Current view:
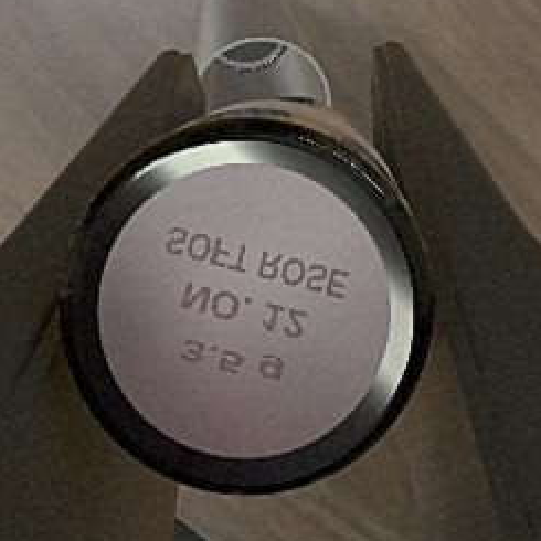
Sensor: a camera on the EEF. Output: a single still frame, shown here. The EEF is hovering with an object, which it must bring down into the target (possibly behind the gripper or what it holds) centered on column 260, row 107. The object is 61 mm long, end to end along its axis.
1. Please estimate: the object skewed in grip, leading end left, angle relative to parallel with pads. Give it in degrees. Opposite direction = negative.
0
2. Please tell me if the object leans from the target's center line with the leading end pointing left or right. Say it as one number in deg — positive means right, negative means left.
4
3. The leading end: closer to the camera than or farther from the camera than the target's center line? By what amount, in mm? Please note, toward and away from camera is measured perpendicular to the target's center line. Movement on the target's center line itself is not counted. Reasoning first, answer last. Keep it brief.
Leading end at (293, 166), target at (260, 107)
Gap along the axis ≈ 20.7 mm
Pushed straight in, it lands at (280, 114)
Its miss has a component of 11.9 px farther from the camera
Scale that way ≈ 7.2 px/mm
Offset = 11.9 / 7.2 = 1.7 mm
=> farther, 1.7 mm
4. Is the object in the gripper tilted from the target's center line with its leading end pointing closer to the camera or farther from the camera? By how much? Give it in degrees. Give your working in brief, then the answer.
Leading end at (293, 166)
50 mm back along its center line: (260, 263)
If it were straight, that would be at (363, 442)
The difference has a component of 183.6 px closer to the camera
At about 14.97 px/mm, that's 183.6 / 14.97 = 12.3 mm
Its tail end leans asin(12.3 / 50) = 14° that way, so its leading end points farther from the camera
=> farther, 14 deg
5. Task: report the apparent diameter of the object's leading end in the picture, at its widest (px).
142 px
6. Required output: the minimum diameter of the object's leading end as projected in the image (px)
140 px
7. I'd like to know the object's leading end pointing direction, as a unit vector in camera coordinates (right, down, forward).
[0.02, 0.02, 1.00]
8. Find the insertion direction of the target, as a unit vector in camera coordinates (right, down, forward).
[-0.11, -0.21, 0.97]
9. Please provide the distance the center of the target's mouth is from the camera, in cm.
12.6 cm
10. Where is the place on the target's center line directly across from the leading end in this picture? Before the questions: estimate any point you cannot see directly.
(270, 157)
